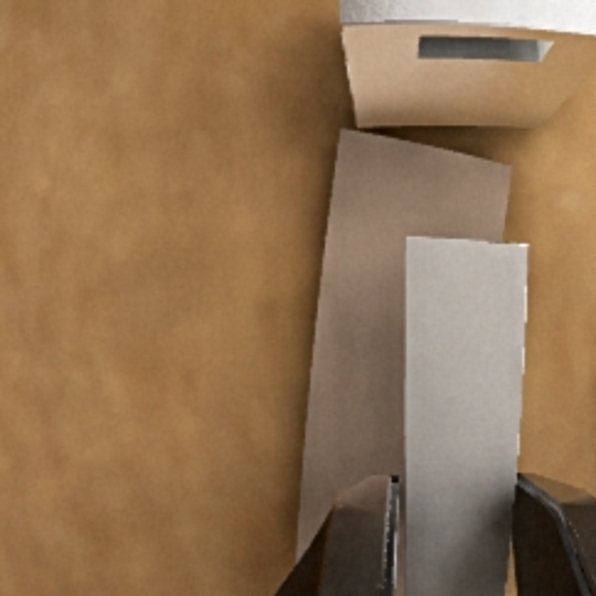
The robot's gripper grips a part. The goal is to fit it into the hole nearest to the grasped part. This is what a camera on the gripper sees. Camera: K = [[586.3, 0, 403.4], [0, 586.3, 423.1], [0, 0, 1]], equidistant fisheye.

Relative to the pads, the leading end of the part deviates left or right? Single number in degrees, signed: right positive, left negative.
0.5
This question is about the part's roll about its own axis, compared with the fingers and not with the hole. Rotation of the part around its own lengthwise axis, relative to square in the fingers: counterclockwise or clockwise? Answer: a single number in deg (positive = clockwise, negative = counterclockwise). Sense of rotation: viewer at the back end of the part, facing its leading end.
-8.2
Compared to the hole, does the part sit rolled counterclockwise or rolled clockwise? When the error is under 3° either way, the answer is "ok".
counterclockwise
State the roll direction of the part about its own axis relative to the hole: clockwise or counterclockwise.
counterclockwise
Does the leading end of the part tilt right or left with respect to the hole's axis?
right
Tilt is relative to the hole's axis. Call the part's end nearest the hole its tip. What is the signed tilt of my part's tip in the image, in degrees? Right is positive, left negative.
3.2°
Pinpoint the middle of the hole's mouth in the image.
(483, 48)
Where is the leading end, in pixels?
(468, 239)
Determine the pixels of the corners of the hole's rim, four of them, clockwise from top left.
(419, 35), (554, 41), (539, 62), (416, 58)
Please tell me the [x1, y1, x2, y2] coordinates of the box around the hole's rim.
[416, 35, 554, 62]
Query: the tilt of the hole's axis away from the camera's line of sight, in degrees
66.0
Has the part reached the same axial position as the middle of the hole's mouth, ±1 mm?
no
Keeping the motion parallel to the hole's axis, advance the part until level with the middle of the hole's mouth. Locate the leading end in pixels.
(459, 55)
